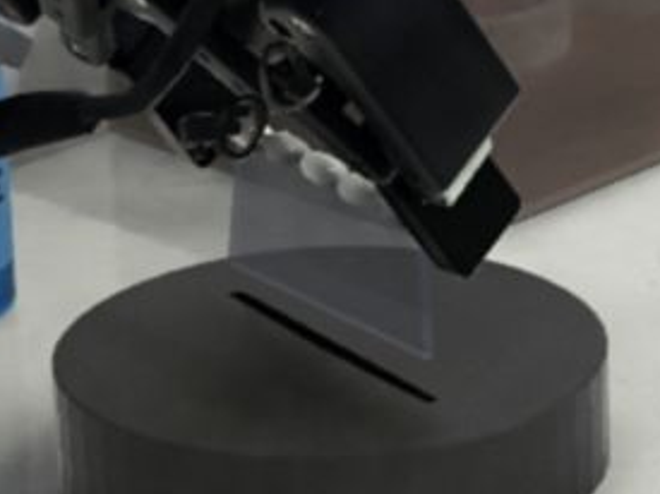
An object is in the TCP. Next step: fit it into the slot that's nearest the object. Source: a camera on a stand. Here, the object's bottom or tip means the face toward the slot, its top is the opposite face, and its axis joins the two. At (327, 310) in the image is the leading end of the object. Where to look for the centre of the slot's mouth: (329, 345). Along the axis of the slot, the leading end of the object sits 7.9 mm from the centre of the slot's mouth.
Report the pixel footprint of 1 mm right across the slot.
4.7
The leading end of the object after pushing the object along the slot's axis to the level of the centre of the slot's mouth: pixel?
(329, 345)
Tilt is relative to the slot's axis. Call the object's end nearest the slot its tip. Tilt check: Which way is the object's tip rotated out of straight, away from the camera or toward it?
The tip is rotated 2.0° toward the camera.
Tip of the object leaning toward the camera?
Yes
